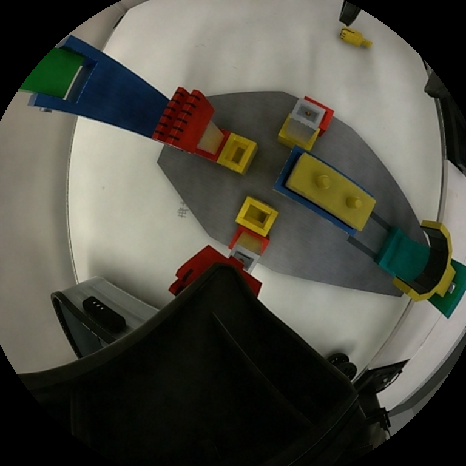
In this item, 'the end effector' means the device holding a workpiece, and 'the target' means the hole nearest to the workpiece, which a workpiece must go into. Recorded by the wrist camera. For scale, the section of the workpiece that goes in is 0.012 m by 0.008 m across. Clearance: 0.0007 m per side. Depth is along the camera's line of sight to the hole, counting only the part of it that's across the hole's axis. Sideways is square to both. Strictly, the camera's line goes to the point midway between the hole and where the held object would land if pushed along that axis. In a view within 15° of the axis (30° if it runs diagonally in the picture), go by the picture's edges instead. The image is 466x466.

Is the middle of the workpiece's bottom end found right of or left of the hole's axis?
Left

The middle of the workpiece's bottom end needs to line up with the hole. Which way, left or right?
Right

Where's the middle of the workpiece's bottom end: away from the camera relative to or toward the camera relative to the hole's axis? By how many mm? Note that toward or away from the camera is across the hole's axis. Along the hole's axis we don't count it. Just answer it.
Toward, 2.6 mm

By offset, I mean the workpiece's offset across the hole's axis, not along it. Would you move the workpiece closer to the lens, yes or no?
No

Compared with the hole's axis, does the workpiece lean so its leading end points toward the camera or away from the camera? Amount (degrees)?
Unclear from this view: probably between 19° toward and 12° away. I'd look again from closer, or from another side.

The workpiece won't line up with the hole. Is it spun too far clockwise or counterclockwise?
It's spun 6° too far clockwise.

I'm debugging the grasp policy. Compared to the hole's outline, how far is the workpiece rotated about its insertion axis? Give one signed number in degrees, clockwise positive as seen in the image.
6°

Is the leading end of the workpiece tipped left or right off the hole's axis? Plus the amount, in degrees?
Hard to tell from this view: somewhere between 10° left and 19° right. I'd look again from closer, or from another side.

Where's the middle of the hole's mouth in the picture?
[242, 260]

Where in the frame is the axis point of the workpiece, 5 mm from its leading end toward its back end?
[234, 264]

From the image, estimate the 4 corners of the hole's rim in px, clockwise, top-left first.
[236, 250], [253, 259], [247, 270], [230, 261]

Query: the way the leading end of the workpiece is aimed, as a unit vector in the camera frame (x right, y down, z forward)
[0.31, -0.28, 0.91]

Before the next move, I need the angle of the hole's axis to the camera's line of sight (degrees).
23°

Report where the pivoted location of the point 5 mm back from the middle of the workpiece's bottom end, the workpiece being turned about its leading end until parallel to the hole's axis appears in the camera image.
[235, 264]

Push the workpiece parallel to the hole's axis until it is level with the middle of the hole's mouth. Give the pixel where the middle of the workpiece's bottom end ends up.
[239, 256]
